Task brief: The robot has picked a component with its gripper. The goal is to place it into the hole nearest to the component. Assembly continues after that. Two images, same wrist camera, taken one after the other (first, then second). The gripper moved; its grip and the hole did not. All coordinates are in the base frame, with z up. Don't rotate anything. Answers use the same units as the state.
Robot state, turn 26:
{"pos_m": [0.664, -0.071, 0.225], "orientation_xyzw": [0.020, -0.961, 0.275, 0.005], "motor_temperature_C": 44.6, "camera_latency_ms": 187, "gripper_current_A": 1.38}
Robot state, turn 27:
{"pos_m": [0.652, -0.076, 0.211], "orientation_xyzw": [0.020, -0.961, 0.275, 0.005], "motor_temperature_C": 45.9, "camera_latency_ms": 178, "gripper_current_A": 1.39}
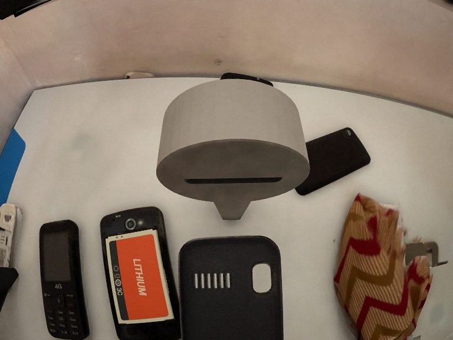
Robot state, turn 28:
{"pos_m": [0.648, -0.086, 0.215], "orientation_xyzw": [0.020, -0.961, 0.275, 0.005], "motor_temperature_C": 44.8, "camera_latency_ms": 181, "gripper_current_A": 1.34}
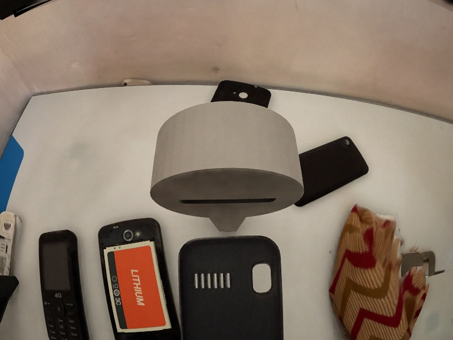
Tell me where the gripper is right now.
[0.648, -0.086, 0.215]
